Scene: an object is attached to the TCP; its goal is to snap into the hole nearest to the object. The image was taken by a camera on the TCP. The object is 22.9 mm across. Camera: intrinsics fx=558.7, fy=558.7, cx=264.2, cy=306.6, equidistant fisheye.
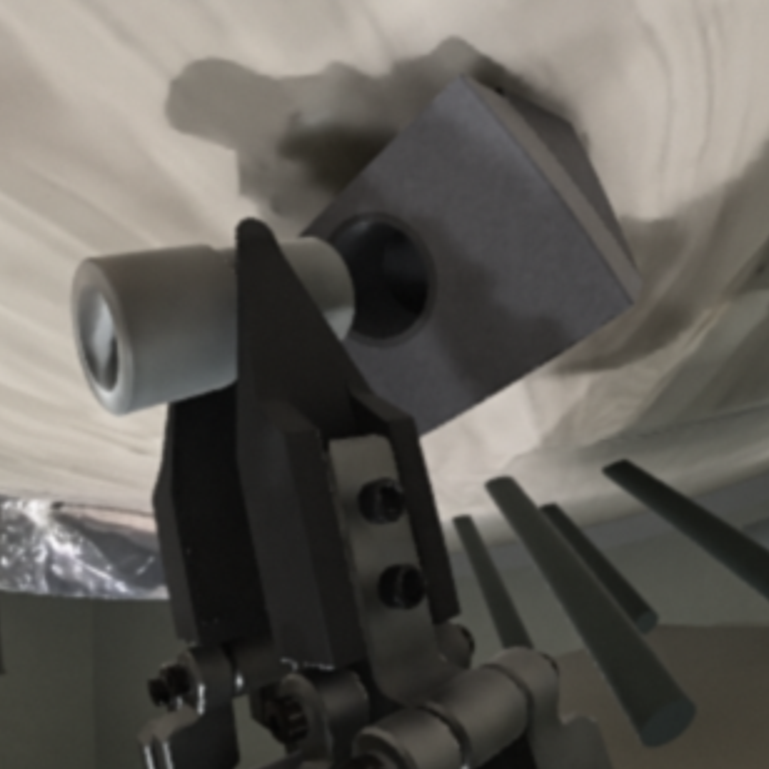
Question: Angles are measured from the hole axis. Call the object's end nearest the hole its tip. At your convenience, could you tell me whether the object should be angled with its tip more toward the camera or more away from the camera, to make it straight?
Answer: Away
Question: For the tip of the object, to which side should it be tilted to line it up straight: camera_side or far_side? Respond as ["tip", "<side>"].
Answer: ["tip", "far_side"]
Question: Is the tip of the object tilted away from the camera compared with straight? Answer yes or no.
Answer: no
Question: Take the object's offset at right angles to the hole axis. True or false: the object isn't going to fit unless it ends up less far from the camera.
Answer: True
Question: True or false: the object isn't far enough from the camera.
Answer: False
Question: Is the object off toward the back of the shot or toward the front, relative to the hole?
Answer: Toward the back
